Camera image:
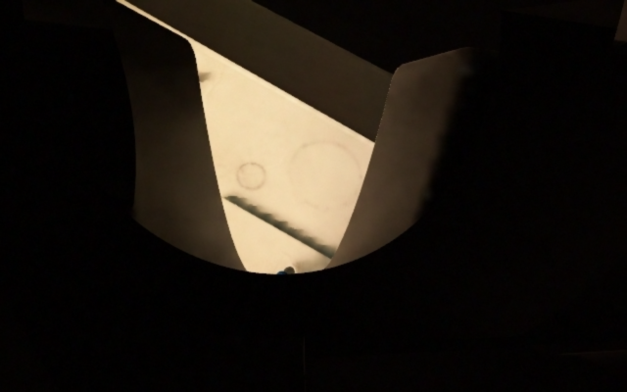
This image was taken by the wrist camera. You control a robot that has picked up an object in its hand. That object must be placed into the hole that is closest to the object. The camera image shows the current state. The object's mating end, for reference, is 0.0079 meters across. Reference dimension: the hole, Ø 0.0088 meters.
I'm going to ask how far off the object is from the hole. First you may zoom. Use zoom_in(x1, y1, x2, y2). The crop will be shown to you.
zoom_in(250, 240, 350, 340)
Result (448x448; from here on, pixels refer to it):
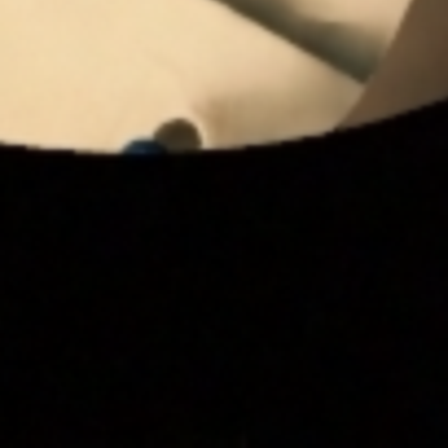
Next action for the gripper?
Swing the object's tail end 14° up in the image, pivoting on its leading end. Shift the object 5.5 mm right and 0.9 mm up in the image. Then push it straight in.
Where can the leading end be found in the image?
(143, 165)
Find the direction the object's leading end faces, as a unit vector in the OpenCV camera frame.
[-0.16, 0.01, 0.99]
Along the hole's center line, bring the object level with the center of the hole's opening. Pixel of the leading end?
(141, 156)
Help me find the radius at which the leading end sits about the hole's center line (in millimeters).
5.6
